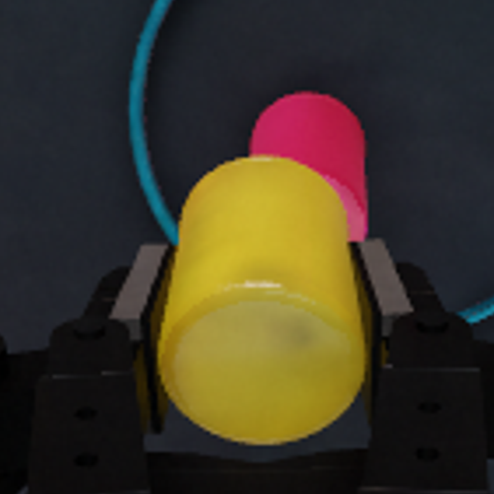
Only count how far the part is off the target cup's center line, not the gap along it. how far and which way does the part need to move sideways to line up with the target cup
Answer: 8.8 mm right
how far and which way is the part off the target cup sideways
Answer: 8.8 mm left
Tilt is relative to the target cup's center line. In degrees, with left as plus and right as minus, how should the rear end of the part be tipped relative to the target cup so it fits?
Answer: +3°
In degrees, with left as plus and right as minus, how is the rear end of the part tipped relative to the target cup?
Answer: -3°
